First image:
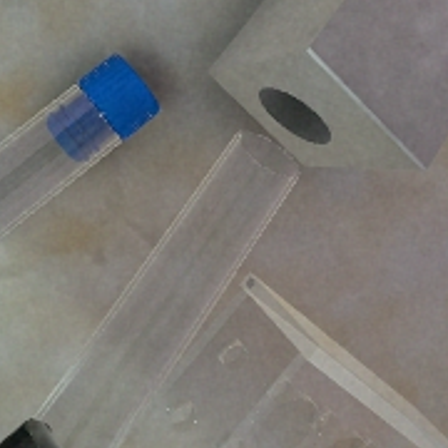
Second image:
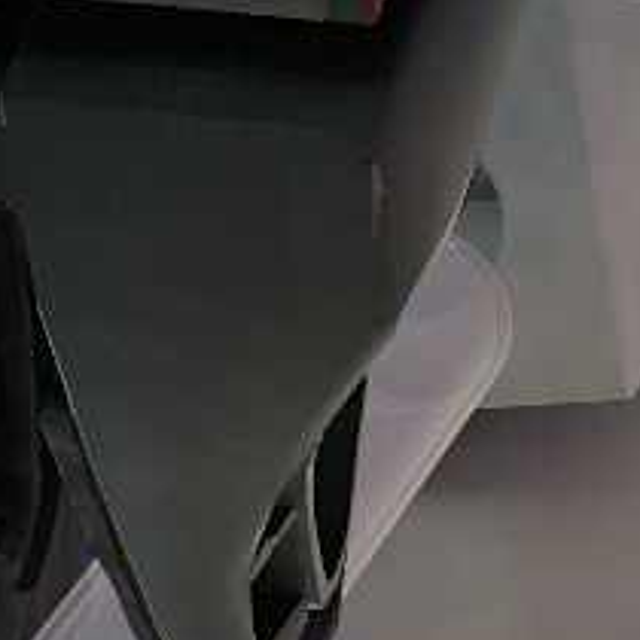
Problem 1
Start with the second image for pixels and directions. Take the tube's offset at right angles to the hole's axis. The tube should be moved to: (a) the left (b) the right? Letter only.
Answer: a

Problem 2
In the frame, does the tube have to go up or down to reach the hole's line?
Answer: It has to go up in the frame.

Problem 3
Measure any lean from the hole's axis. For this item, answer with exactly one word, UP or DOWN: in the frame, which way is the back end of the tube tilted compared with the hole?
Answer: UP
